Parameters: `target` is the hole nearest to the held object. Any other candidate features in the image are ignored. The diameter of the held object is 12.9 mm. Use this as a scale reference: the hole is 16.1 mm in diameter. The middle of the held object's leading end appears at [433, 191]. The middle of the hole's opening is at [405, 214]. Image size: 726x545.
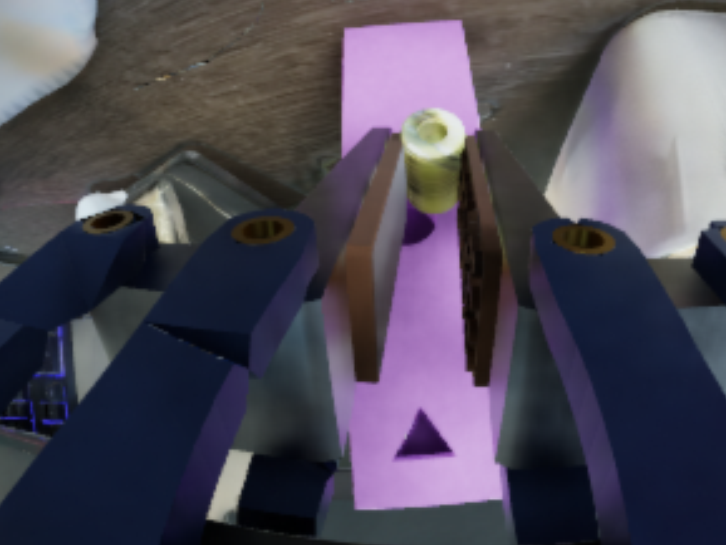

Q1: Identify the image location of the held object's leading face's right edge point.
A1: [460, 190]

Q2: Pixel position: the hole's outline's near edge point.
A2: [406, 245]

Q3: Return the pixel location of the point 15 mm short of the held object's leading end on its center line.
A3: [433, 154]

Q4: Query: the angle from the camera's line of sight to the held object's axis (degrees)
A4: 31.5°

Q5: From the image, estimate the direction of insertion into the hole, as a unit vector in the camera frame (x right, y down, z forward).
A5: [0.01, 0.44, 0.90]

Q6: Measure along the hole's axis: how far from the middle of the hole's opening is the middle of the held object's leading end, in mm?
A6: 8.1 mm

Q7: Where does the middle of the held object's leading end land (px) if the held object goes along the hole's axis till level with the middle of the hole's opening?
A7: [433, 206]

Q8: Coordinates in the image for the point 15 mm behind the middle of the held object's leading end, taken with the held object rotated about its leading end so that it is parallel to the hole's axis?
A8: [433, 158]

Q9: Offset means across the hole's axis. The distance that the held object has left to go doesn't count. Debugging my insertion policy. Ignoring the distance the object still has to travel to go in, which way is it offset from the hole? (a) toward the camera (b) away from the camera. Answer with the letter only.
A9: b

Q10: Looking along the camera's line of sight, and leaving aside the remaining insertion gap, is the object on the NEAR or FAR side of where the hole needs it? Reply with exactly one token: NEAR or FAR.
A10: FAR

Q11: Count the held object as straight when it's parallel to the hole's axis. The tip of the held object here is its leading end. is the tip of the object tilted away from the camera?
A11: no

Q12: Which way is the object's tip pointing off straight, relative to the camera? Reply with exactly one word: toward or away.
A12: toward

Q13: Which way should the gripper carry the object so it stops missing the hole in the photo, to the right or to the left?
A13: It should carry it to the left.

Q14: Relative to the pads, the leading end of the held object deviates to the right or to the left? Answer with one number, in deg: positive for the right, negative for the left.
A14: +0.4
